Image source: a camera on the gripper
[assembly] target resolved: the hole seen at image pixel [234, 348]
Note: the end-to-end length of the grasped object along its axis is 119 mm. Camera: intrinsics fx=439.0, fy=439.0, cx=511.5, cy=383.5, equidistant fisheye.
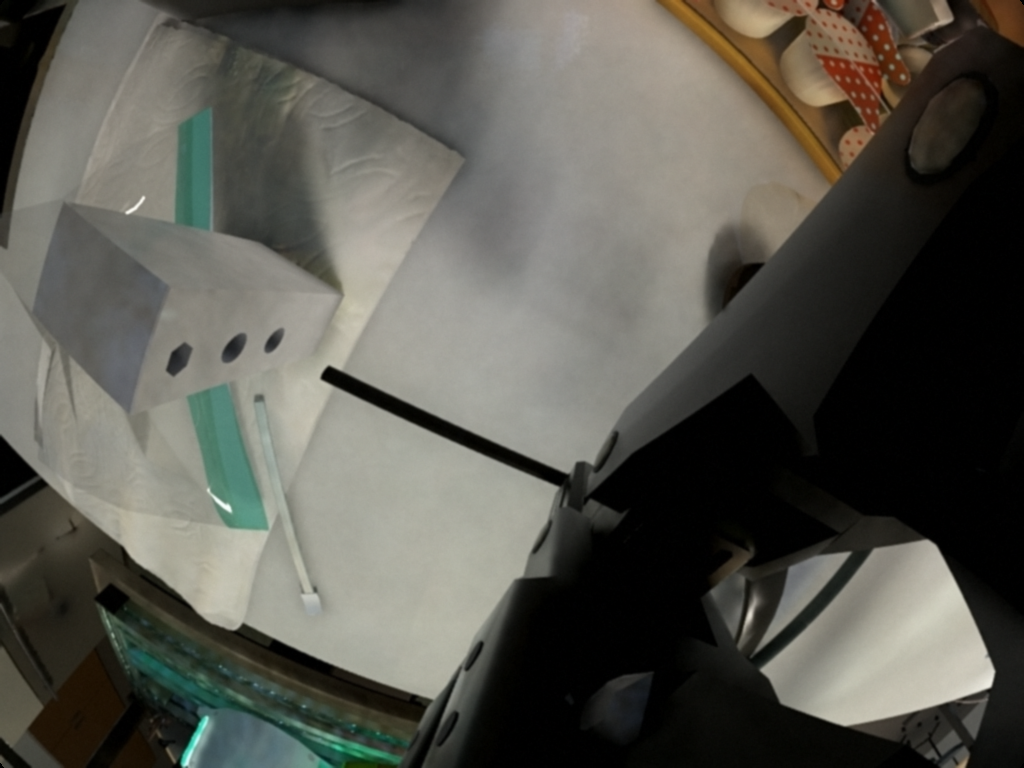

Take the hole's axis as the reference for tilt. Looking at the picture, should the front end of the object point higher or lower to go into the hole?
higher

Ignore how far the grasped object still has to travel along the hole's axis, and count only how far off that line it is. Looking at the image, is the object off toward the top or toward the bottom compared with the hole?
It's off toward the top of the image.

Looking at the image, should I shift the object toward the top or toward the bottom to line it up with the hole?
Shift it toward the bottom of the image.

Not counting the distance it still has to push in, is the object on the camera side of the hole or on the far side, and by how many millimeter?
On the far side, 2.2 mm.

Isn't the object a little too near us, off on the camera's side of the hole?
No

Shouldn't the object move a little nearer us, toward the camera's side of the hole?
Yes
